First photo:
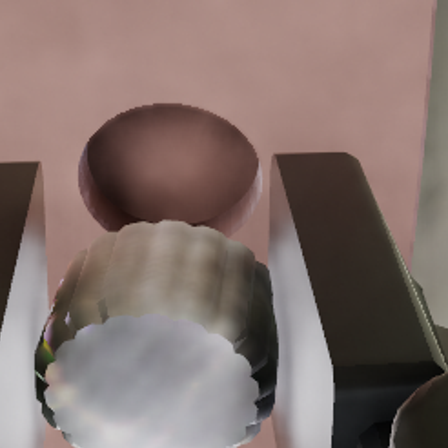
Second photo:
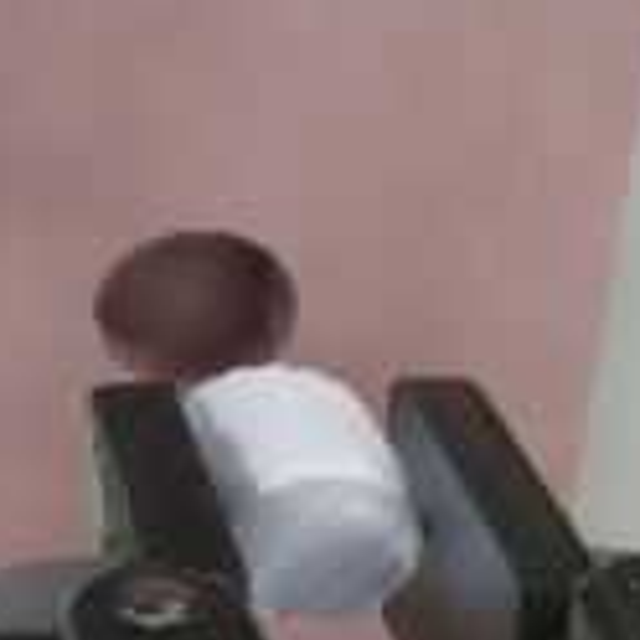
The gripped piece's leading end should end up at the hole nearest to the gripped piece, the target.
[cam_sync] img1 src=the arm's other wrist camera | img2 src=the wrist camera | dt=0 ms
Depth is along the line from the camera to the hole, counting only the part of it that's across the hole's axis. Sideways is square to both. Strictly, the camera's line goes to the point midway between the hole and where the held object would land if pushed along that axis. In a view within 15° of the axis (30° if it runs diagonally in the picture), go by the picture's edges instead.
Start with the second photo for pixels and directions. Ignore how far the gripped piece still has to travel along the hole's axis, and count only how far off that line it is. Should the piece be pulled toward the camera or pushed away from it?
pushed
